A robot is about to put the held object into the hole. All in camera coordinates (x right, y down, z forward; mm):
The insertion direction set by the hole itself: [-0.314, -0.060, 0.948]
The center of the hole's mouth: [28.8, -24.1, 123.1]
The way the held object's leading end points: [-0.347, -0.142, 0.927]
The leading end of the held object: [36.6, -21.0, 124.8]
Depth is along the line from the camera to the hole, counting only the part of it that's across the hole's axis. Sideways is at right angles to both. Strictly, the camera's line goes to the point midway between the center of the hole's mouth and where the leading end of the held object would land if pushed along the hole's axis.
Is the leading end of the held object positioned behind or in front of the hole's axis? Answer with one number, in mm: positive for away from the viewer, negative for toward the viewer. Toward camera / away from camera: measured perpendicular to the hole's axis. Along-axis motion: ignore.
7.0

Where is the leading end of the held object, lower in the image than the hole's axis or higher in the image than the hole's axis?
Lower

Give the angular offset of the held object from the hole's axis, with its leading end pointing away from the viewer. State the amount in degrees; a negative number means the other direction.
-1

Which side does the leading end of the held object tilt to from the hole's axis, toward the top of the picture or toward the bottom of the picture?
Up
